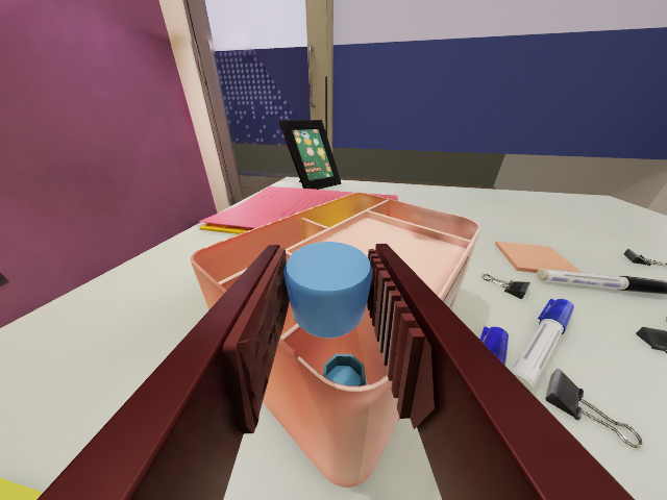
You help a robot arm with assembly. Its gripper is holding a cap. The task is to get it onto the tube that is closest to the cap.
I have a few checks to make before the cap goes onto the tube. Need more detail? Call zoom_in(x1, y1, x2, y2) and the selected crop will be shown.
zoom_in(200, 210, 450, 460)
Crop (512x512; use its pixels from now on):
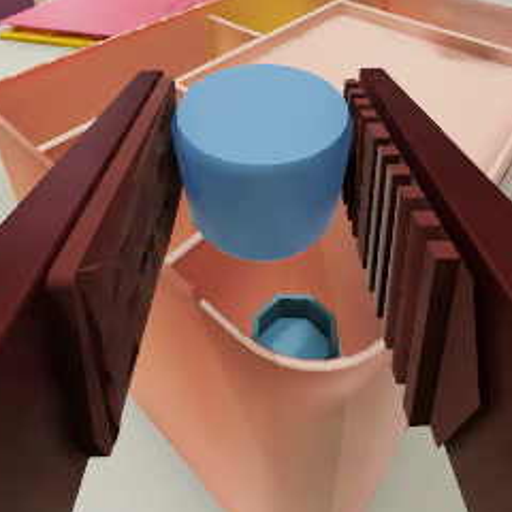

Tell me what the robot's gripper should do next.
Shift the cap 7.1 mm to the right. Then guide it straight on.
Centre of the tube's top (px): [295, 333]
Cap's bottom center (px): [263, 202]
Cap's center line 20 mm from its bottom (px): [262, 111]
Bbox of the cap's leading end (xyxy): [191, 155, 335, 265]
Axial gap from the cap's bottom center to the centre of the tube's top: 41.0 mm
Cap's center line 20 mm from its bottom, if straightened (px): [263, 109]
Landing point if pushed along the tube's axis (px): [263, 334]
